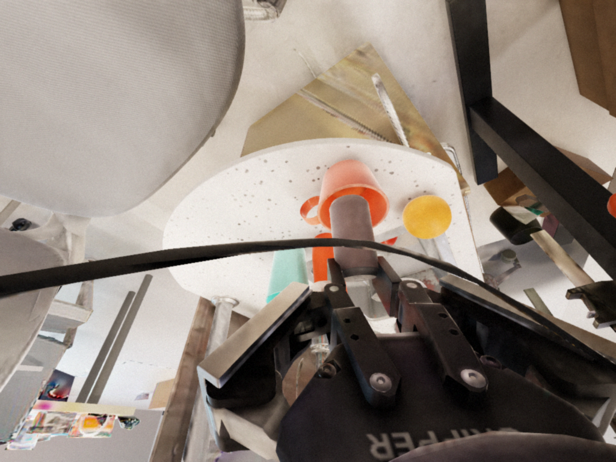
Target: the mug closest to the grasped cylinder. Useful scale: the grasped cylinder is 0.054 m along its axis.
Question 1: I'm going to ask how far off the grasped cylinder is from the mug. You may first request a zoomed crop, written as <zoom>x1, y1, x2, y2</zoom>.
<zoom>210, 60, 460, 310</zoom>
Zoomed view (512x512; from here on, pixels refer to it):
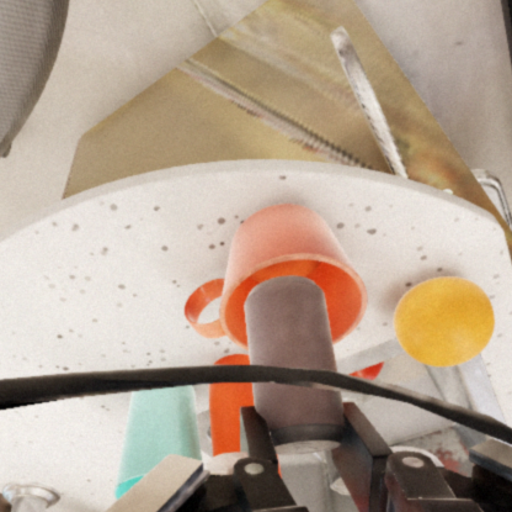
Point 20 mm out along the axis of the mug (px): (299, 350)
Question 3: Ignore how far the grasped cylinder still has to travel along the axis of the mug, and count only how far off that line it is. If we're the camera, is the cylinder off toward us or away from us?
toward us
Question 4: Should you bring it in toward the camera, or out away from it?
Out away from it
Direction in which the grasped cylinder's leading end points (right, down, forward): [-0.06, -0.93, 0.37]
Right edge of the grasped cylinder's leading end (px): (318, 286)
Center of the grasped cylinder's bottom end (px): (282, 291)
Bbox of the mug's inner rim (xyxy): [224, 259, 361, 354]
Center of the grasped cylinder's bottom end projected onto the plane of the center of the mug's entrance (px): (278, 267)
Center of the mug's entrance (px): (292, 311)
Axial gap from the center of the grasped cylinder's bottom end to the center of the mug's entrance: 12.8 mm
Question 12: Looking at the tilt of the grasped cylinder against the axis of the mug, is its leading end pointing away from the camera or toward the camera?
Toward
